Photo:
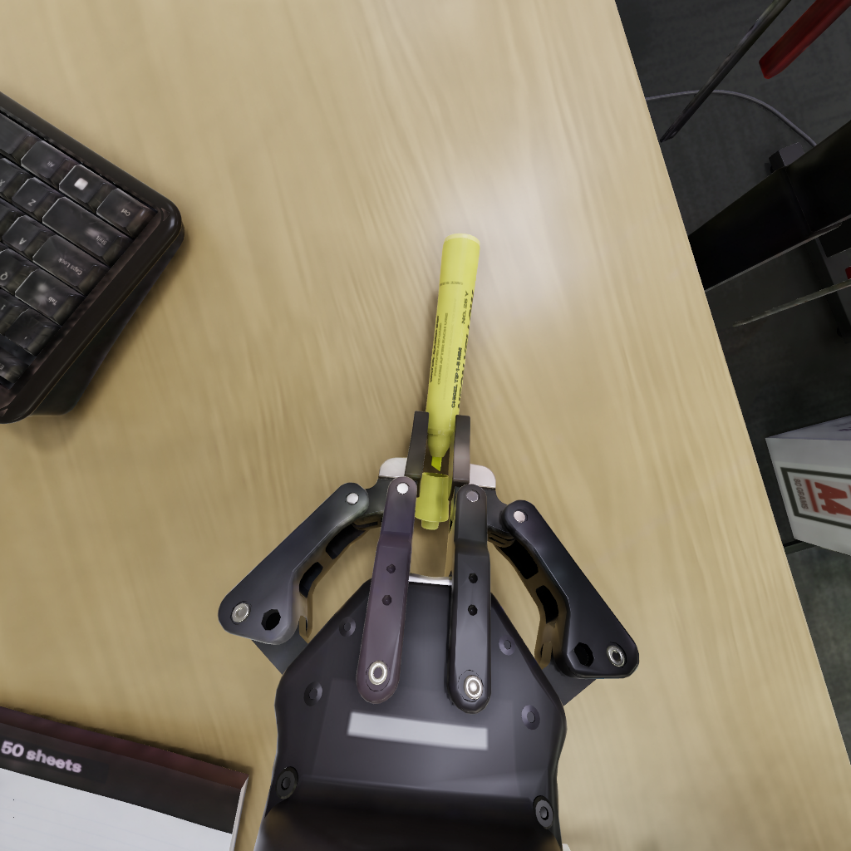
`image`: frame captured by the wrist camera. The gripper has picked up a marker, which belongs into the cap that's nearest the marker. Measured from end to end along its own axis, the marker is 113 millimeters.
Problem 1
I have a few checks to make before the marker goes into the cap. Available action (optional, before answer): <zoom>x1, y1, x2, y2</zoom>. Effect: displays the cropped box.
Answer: <zoom>400, 400, 500, 500</zoom>
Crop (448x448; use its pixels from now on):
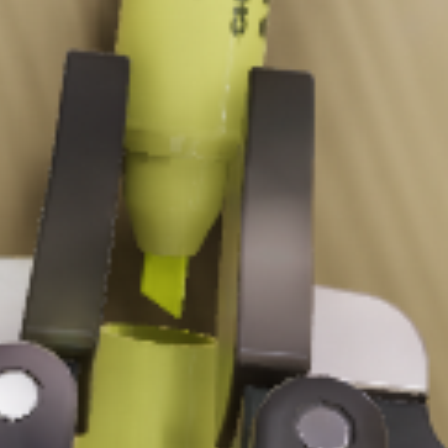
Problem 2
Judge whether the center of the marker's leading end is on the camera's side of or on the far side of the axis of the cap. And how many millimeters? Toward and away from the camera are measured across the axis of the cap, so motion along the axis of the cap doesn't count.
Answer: Can't tell exactly from this view: probably between 6.0 mm to the camera's side and 7.0 mm to the far side. A closer look or another angle would help.
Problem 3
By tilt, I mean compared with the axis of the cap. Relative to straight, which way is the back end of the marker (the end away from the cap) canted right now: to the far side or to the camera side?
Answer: Camera side
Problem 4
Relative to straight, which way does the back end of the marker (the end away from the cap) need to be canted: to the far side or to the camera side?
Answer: Far side
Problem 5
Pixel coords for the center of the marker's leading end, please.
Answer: (167, 314)
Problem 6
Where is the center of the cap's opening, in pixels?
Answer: (160, 335)
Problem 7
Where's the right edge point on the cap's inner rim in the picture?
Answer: (214, 342)
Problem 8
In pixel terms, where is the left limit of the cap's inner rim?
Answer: (106, 328)
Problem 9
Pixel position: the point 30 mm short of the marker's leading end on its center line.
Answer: (197, 60)
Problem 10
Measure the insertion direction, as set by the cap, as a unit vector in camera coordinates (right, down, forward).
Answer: [-0.12, 0.99, -0.01]
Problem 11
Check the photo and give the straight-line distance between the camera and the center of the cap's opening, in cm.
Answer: 16.6 cm
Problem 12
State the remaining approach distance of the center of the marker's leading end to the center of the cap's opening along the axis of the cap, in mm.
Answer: 3.0 mm
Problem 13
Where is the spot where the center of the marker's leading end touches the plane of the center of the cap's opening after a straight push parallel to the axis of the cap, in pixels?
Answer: (164, 339)
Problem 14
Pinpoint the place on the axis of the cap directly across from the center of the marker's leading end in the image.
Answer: (163, 310)
